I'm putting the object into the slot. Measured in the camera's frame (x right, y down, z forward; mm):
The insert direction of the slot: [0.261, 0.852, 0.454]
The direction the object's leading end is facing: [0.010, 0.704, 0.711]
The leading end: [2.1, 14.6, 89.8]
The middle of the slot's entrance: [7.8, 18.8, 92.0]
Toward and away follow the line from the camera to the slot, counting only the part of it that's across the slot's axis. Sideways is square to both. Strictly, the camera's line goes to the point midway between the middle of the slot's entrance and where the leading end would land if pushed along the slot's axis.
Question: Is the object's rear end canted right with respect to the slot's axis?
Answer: yes

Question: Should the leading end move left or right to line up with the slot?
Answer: right

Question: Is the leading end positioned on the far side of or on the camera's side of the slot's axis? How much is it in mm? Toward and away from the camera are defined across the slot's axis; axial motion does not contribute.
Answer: far side, 0.7 mm

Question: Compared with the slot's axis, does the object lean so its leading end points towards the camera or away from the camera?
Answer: away
